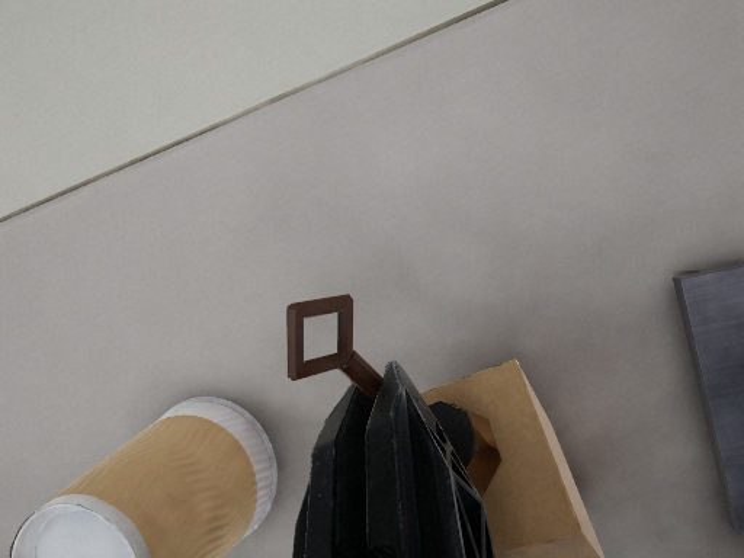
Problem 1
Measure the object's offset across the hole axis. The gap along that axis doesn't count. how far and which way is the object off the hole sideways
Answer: 1.5 mm left
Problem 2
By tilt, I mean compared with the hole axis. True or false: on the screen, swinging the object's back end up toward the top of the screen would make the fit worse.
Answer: True
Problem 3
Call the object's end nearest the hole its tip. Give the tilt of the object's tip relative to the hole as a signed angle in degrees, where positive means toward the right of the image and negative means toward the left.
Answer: +5°
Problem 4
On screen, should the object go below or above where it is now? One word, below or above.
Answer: below
